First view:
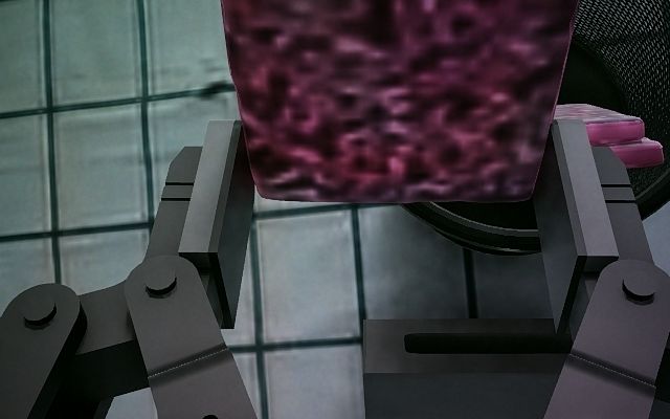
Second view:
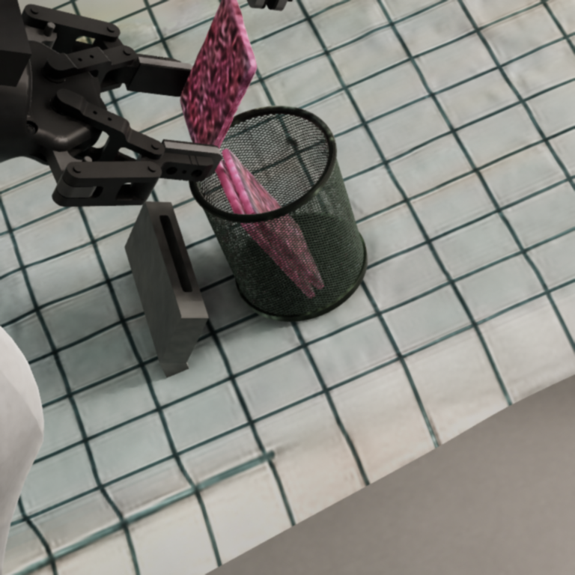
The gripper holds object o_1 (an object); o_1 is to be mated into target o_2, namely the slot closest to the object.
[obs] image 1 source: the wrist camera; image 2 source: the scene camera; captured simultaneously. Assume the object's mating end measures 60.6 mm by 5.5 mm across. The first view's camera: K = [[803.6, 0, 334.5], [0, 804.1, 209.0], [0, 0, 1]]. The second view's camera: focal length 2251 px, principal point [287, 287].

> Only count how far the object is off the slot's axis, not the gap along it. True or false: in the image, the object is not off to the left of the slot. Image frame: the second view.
False

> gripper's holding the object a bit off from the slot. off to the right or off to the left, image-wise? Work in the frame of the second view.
to the left

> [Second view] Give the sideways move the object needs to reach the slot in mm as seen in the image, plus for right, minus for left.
+19.3 mm

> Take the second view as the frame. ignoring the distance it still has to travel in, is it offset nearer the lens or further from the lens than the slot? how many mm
further from the lens, 27.7 mm
